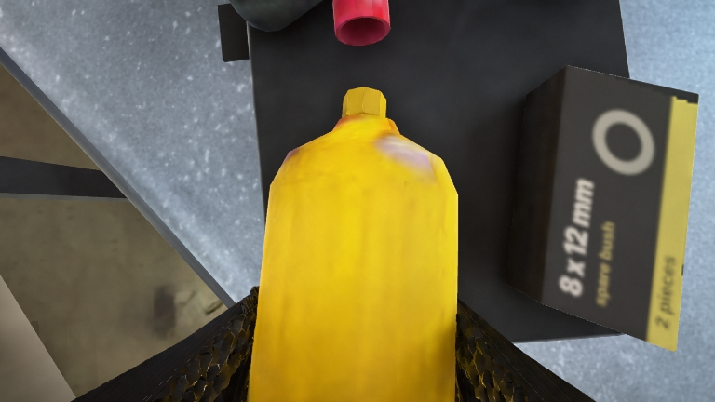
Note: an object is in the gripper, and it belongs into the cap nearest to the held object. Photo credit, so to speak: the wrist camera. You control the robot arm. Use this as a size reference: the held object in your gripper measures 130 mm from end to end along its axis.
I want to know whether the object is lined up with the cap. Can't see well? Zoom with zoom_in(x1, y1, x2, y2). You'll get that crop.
zoom_in(210, 0, 510, 300)
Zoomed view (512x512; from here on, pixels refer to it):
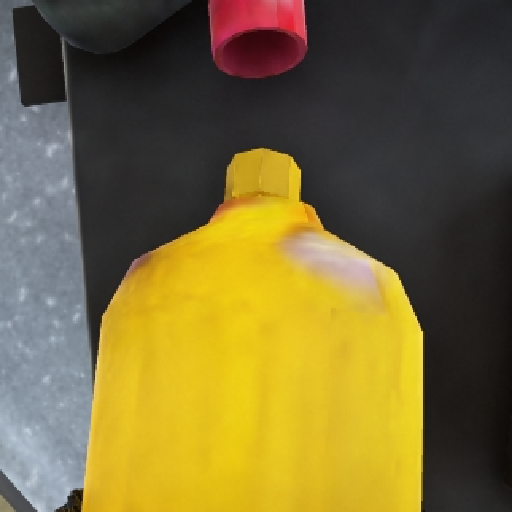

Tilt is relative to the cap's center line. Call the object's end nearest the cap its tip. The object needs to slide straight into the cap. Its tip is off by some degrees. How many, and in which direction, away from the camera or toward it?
14 degrees, away from the camera.

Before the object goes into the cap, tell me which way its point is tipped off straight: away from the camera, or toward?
Away

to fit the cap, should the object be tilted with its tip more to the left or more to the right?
left

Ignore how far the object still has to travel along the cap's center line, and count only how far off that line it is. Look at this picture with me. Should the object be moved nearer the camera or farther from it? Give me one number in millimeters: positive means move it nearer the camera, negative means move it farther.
-1.9 mm

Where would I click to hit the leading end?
[263, 170]

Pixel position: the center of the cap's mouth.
[259, 54]

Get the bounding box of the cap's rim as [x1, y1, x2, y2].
[220, 29, 299, 74]

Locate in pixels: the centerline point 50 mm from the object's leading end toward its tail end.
[247, 410]

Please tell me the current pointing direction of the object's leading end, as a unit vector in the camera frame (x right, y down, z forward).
[0.07, -0.98, 0.19]

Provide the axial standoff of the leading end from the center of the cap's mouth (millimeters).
24.6 mm

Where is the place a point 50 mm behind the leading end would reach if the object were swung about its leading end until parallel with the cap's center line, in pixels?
[277, 406]

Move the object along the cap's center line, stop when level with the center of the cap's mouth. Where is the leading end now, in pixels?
[256, 49]
